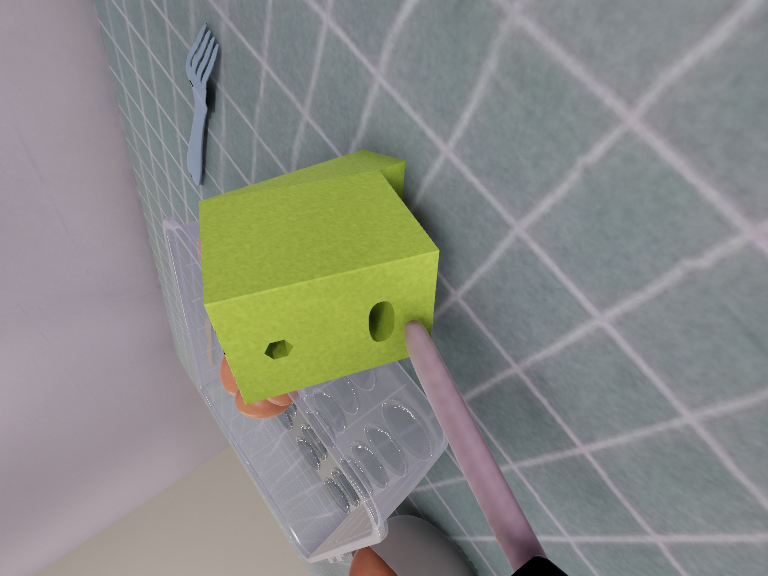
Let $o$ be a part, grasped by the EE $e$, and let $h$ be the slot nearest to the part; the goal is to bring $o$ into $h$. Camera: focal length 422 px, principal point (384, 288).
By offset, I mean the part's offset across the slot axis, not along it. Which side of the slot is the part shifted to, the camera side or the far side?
The far side, 6.1 mm.

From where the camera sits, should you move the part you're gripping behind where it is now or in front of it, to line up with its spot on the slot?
In front

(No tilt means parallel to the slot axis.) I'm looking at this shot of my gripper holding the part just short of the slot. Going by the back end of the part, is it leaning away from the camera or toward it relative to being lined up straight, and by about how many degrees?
Toward the camera, 4°

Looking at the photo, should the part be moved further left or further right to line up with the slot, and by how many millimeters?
Further left, 7.4 mm
